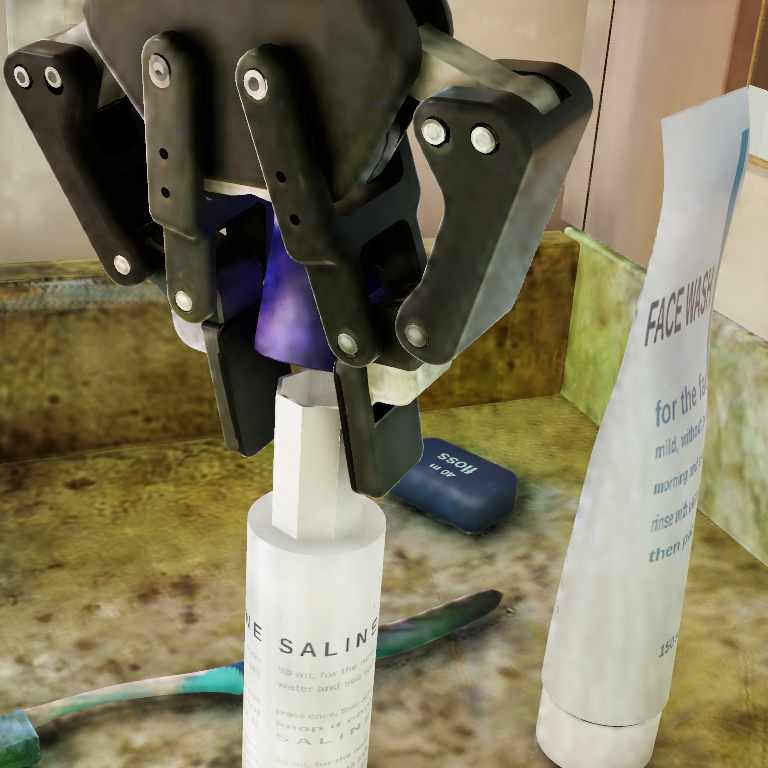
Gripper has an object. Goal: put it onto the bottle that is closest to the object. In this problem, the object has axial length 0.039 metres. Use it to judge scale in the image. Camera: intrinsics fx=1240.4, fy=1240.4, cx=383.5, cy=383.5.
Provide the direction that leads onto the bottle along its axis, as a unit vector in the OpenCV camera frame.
[-0.07, 0.91, 0.42]
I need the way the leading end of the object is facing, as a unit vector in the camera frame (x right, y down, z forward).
[-0.17, 0.97, 0.18]
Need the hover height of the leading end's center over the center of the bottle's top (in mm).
7
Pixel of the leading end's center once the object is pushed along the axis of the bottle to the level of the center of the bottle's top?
[325, 384]
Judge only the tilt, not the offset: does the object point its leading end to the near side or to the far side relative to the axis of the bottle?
near side
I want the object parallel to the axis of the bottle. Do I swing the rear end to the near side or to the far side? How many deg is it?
14.0° to the near side
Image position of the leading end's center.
[326, 358]
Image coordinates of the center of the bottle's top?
[323, 387]
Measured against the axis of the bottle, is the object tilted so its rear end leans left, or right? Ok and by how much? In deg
6.2° right
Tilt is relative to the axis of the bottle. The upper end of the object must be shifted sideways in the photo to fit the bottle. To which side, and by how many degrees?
Left, 6.2°
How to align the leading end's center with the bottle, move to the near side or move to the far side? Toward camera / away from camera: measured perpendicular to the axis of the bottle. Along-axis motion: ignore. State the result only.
near side
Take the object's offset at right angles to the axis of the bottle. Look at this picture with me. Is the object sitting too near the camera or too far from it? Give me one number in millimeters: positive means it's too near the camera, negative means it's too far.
-2 mm
